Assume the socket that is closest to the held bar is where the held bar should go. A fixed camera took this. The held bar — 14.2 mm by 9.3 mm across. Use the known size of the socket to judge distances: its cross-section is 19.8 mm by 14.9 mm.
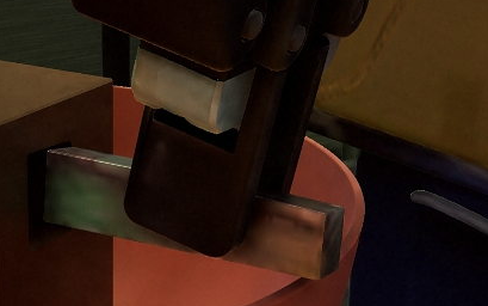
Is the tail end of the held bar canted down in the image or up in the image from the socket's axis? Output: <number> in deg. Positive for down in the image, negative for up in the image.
1

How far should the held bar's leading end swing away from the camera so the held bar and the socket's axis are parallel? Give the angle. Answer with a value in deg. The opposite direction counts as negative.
0

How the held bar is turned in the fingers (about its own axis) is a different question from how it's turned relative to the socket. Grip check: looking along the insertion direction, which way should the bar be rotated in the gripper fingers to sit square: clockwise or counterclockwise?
Counterclockwise

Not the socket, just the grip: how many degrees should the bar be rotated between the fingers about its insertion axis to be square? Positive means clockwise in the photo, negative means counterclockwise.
-8°

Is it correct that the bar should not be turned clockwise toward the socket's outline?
Yes

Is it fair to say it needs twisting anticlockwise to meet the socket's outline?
Yes

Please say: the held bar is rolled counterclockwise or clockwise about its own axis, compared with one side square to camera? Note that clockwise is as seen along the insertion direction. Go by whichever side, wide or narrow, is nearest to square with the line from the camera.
Counterclockwise

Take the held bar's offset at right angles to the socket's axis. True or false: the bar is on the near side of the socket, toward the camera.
True

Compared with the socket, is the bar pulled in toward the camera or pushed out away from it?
Pulled in
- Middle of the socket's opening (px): x=50, y=193
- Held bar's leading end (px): x=57, y=181
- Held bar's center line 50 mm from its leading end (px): x=295, y=233
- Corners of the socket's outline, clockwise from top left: x=26, y=155, x=71, y=135, x=72, y=229, x=29, y=254
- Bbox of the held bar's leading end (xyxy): [41, 142, 73, 222]
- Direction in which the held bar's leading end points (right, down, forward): [-0.93, -0.19, 0.32]
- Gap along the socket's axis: 0.2 cm
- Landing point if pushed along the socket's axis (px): x=49, y=180
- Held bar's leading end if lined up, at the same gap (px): x=59, y=195
